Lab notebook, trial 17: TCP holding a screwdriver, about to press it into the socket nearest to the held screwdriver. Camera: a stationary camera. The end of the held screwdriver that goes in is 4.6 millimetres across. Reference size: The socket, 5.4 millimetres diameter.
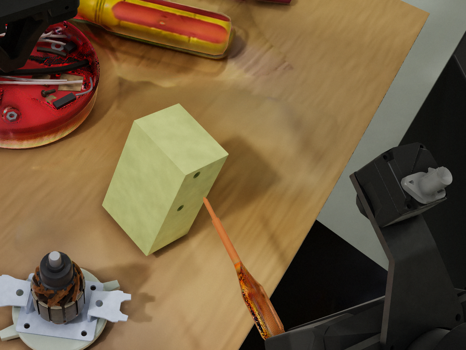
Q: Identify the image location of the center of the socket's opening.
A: (196, 175)
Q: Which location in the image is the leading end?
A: (203, 197)
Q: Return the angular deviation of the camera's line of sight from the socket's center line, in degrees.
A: 70
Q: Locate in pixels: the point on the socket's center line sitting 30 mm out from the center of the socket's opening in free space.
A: (231, 211)
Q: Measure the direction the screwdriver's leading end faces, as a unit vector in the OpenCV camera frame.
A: [-0.44, -0.83, 0.33]
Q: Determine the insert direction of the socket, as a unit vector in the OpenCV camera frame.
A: [-0.66, -0.68, 0.31]
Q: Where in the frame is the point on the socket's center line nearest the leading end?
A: (209, 188)
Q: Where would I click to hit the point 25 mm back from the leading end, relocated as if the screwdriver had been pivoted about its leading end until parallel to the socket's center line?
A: (232, 228)
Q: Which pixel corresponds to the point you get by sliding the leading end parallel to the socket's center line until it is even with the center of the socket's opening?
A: (190, 183)
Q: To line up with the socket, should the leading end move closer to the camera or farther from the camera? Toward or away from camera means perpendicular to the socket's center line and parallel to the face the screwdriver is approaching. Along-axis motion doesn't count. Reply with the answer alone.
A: closer
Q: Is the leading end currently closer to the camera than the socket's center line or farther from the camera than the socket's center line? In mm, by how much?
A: 3 mm farther
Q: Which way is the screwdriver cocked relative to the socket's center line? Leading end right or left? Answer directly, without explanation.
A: right
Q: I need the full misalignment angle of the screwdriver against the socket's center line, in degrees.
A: 15
